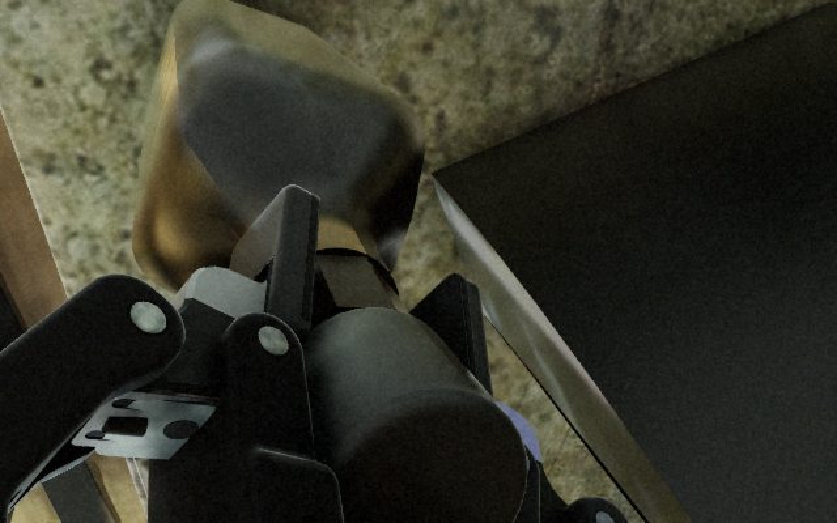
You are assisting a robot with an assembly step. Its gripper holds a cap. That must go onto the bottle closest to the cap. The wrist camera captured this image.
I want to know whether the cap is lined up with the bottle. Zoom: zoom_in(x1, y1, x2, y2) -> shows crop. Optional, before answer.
zoom_in(210, 223, 510, 523)
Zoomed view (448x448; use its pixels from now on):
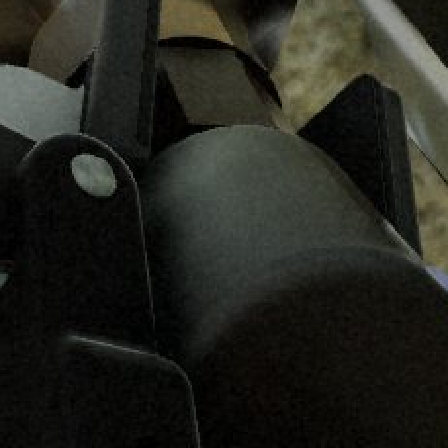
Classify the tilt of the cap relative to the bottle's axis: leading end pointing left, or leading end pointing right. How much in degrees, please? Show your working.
Leading end at (227, 249)
30 mm back along its center line: (314, 394)
If it were straight, that would be at (292, 404)
The difference has a component of 23.9 px right
At about 10.99 px/mm, that's 23.9 / 10.99 = 2.2 mm
Its tail end leans asin(2.2 / 30) = 4° that way, so its leading end points left
Answer: 4 degrees left
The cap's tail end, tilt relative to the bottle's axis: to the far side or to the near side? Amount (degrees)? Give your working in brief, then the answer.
Leading end at (227, 249)
30 mm back along its center line: (314, 394)
If it were straight, that would be at (292, 404)
The difference has a component of 0.3 px to the near side
At about 8.89 px/mm, that's 0.3 / 8.89 = 0.0 mm
Its tail end leans asin(0.0 / 30) = 0° that way
Answer: 0 degrees
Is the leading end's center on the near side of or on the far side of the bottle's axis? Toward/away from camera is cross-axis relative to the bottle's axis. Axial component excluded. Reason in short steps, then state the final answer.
Leading end at (227, 249), bottle at (220, 222)
Gap along the axis ≈ 1.9 mm
Pushed straight on, it lands at (224, 241)
Its miss has a component of 18.9 px to the far side
Scale that way ≈ 7.73 px/mm
Offset = 18.9 / 7.73 = 2.4 mm
Answer: far side
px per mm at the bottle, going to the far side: 7.8
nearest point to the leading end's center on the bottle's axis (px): (224, 230)
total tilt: 4 degrees
